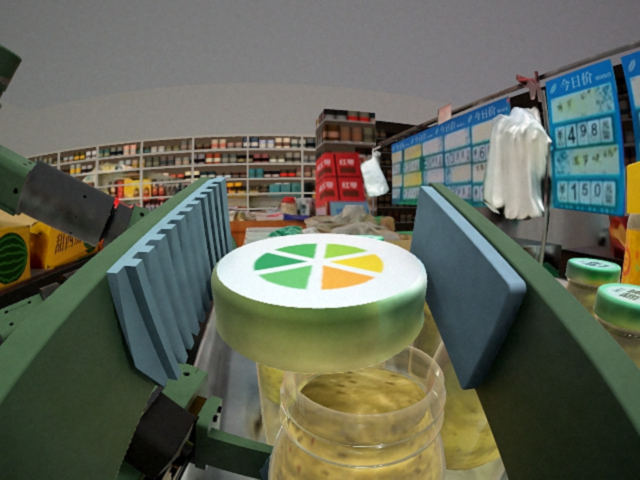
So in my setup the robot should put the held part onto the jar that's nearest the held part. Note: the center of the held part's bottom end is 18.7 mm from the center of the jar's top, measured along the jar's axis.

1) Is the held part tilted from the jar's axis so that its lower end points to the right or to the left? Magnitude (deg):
left, 1°
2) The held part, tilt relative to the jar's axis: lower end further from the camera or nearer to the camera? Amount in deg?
further, 9°
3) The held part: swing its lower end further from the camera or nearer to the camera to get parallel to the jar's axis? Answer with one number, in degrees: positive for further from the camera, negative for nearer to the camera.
-9
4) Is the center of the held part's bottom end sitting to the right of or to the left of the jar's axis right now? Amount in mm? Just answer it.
left, 12.4 mm
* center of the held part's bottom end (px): (319, 307)
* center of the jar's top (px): (365, 369)
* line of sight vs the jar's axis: 59°
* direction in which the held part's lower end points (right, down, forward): [0.01, 0.96, 0.28]
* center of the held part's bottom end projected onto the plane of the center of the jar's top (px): (319, 370)
